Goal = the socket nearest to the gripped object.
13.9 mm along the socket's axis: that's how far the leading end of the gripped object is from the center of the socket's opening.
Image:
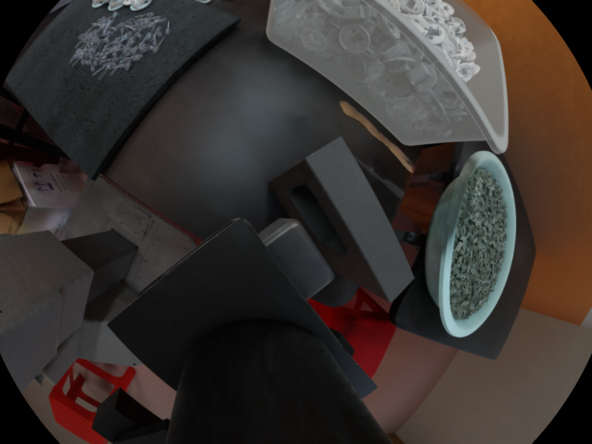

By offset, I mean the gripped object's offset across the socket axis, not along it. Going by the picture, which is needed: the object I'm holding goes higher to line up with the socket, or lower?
higher
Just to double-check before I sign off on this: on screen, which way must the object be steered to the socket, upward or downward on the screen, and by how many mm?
Upward, 12 mm
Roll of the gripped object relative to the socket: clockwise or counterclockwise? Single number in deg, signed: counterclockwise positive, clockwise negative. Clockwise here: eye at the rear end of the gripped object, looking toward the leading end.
1
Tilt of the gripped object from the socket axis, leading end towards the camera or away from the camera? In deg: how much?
0 deg
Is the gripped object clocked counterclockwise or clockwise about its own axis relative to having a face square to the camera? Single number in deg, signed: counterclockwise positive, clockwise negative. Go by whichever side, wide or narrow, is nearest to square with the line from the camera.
-19
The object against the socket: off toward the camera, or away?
away
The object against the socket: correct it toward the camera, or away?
toward the camera
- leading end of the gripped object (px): x=307, y=244
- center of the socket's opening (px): x=314, y=219
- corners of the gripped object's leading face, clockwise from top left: x=280, y=216, x=298, y=217, x=339, y=278, x=313, y=263
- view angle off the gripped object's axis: 79 deg
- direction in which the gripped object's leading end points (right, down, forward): [0.78, -0.59, 0.21]
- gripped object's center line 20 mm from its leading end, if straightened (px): x=286, y=260
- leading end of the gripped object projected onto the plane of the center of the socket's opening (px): x=321, y=234
